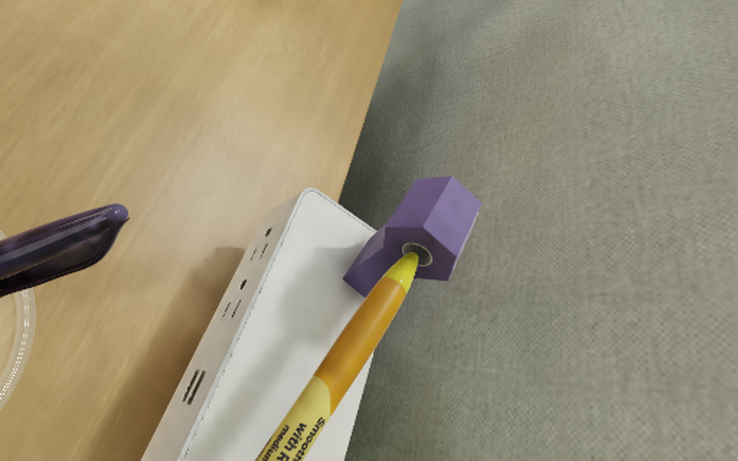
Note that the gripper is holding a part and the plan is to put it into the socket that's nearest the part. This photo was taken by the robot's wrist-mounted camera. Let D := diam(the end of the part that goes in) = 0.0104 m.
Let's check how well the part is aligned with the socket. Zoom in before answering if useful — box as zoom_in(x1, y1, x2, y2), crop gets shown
zoom_in(330, 200, 480, 350)
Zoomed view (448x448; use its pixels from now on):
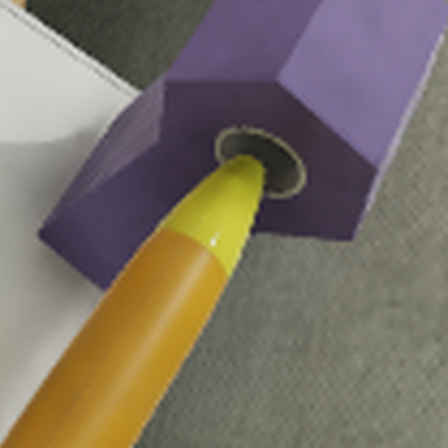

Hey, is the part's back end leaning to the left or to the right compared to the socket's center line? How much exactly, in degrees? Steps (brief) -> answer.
Leading end at (250, 164)
30 mm back along its center line: (129, 352)
If it were straight, that would be at (145, 353)
The difference has a component of 14.5 px to the left
At about 8.88 px/mm, that's 14.5 / 8.88 = 1.6 mm
Its back end leans asin(1.6 / 30) = 3° that way, so its leading end points to the right
Answer: left, 3 degrees

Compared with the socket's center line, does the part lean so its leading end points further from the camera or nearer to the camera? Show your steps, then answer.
If it were straight, the part would be seen about 54° from end-on
It's seen about 59° from end-on
Its back end leans 59 - 54 = 5° further from the camera, so its leading end points nearer to the camera
Answer: nearer

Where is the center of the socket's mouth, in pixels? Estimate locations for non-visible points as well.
(259, 162)

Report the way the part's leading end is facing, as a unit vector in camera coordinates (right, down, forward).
[0.53, -0.68, 0.51]

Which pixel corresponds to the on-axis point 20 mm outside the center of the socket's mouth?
(193, 282)

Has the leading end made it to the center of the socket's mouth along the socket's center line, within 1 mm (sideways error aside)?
yes

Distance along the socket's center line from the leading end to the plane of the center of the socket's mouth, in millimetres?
0.9 mm

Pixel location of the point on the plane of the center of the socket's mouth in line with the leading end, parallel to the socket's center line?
(253, 160)
